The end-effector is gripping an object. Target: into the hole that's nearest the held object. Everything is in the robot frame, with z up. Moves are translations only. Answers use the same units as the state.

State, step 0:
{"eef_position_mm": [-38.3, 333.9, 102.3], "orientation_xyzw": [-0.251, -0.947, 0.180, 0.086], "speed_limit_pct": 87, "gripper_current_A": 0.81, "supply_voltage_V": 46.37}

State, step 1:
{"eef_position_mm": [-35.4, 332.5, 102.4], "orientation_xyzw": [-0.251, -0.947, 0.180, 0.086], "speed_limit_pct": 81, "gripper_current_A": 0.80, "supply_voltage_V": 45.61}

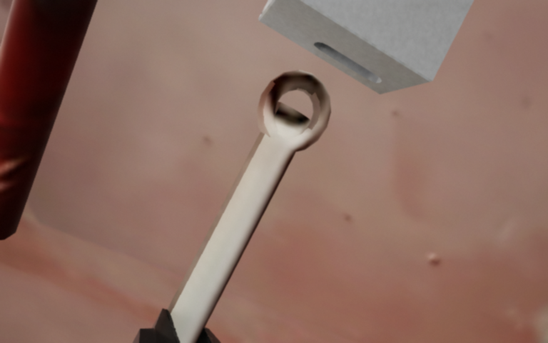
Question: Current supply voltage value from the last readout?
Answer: 45.61 V
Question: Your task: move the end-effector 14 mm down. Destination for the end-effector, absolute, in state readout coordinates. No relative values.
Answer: [-35.4, 332.5, 88.4]
